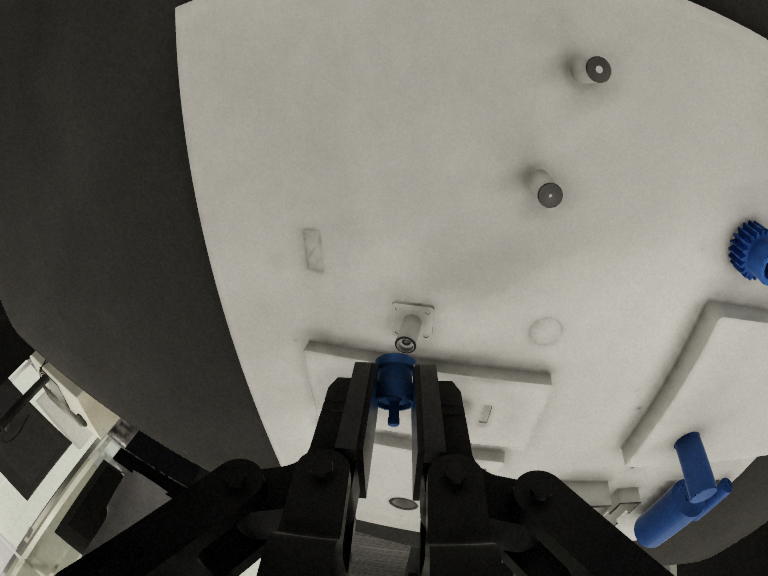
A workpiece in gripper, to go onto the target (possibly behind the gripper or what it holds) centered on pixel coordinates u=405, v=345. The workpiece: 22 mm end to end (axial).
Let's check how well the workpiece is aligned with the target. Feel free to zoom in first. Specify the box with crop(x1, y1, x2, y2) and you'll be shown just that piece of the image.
crop(300, 250, 490, 440)
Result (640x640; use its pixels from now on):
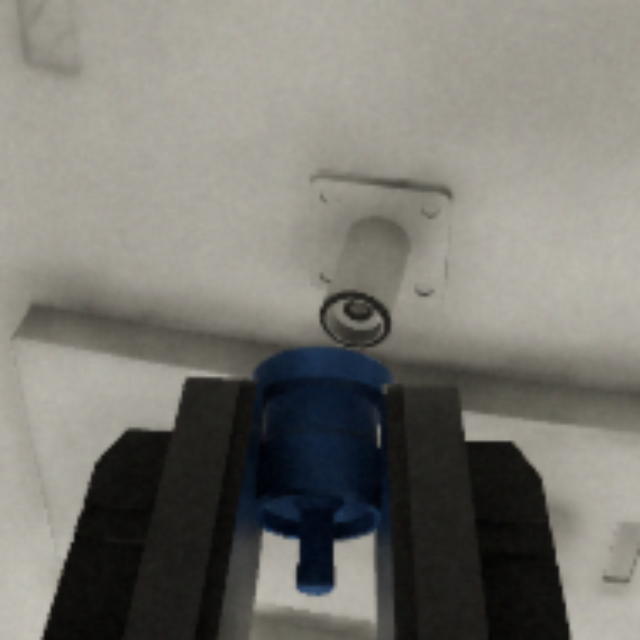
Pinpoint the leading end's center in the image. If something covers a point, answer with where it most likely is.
(322, 379)
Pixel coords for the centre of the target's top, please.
(354, 322)
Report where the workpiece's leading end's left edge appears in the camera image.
(250, 372)
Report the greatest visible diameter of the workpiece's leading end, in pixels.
144 px
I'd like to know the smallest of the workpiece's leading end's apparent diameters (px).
67 px
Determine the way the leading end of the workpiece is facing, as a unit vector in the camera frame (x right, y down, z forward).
[0.05, -0.76, 0.64]
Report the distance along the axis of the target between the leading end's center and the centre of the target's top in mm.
18 mm
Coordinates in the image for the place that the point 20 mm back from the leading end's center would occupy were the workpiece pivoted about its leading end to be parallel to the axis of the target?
(274, 529)
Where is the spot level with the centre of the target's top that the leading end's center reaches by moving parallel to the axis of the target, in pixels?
(356, 271)
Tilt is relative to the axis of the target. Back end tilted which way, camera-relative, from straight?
Away from the camera.
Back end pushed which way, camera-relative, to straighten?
Toward the camera.
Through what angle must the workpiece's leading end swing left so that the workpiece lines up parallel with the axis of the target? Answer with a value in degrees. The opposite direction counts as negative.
-13
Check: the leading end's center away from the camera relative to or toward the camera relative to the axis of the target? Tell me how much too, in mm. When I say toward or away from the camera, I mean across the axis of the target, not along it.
toward, 7 mm
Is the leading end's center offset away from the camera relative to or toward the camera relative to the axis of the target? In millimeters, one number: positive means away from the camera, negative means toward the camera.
-7
